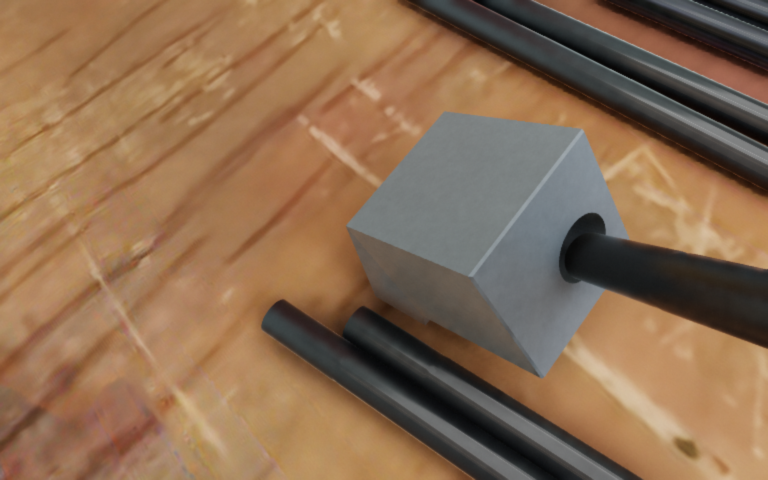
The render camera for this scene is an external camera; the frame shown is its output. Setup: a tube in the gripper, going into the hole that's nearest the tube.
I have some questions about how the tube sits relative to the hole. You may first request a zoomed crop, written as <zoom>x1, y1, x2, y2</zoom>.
<zoom>460, 100, 750, 390</zoom>
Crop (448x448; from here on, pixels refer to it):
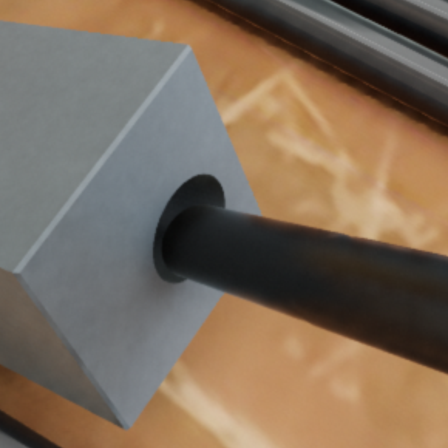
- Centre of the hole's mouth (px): (190, 229)
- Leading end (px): (195, 241)
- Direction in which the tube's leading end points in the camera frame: [-0.24, -0.14, 0.96]
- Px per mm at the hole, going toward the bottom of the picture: 6.8
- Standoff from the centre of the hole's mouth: 0.22 cm
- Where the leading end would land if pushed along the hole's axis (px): (183, 237)
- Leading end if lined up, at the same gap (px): (203, 233)

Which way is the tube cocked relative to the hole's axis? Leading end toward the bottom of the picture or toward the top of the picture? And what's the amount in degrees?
1 degree down

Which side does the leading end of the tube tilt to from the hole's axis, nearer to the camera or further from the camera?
Further

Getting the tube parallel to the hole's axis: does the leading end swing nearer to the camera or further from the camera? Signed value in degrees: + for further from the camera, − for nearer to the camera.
-25
